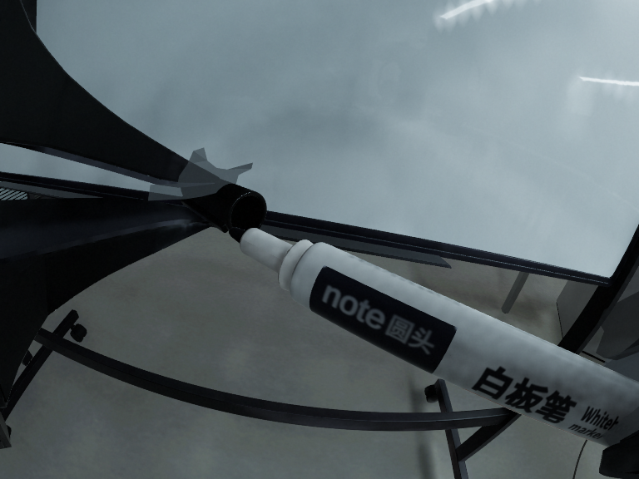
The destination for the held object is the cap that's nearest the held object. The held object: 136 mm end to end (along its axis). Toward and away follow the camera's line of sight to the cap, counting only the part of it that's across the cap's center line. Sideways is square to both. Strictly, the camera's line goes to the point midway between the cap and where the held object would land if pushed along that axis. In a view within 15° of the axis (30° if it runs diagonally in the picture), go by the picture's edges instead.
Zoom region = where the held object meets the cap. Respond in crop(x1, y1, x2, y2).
crop(110, 140, 310, 340)
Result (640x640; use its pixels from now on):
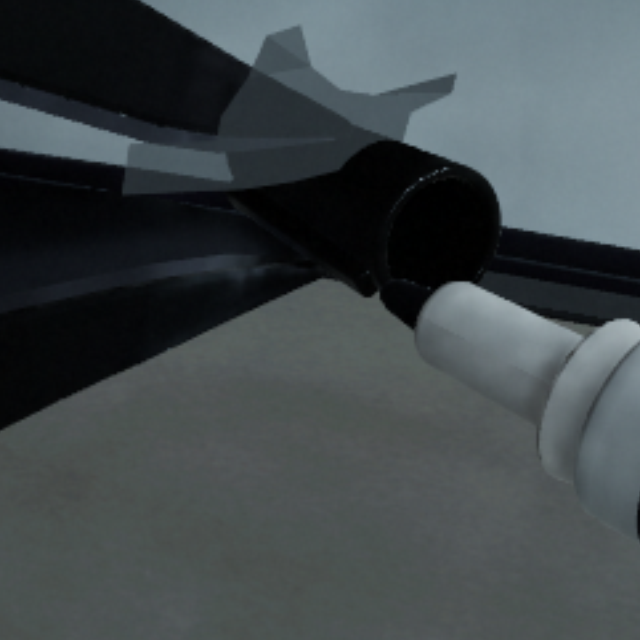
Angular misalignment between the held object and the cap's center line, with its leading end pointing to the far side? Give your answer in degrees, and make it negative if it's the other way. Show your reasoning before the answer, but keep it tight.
If it were straight, the held object would be seen about 40° from end-on
It's seen about 49° from end-on
Its back end leans 49 - 40 = 9° to the far side, so its leading end points to the near side
So: -9
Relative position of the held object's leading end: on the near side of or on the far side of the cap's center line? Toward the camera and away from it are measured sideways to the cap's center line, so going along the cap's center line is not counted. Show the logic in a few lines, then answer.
Leading end at [384, 288], cap at [442, 241]
Gap along the axis ≈ 2.7 mm
Pushed straight in, it lands at [367, 277]
Its miss has a component of 46.2 px to the near side
Scale that way ≈ 8.46 px/mm
Offset = 46.2 / 8.46 = 5.5 mm
So: Near side
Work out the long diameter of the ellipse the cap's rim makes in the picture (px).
128
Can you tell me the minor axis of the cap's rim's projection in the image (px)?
95
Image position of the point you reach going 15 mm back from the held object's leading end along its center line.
[514, 358]
